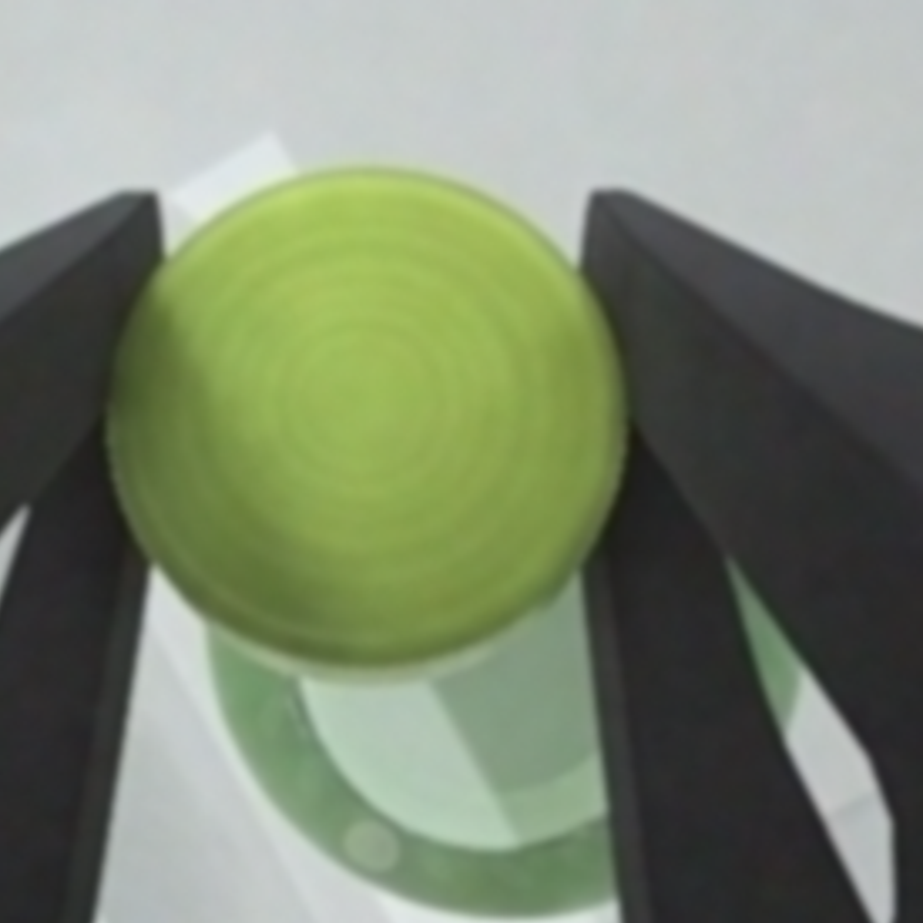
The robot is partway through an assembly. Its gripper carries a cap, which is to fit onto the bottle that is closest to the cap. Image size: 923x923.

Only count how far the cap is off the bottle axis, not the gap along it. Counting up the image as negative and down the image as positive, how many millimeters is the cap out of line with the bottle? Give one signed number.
-16.2 mm
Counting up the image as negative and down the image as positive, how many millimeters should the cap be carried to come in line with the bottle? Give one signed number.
+16.2 mm
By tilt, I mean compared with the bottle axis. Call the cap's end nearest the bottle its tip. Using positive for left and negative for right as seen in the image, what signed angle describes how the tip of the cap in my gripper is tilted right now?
5°
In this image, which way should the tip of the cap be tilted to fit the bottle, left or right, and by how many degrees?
Right, 5 degrees
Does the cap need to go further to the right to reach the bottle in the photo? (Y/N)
Y
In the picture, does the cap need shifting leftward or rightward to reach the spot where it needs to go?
It needs shifting rightward.
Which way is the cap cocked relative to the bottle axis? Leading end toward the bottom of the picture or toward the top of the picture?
Down
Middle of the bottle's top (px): [480, 672]
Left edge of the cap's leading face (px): [131, 444]
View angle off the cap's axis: 13°
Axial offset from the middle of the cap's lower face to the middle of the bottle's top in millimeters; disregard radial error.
Unclear from nearly end-on: probably 12 to 24 mm. A side view would help.
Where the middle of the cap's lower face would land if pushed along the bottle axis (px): [388, 453]
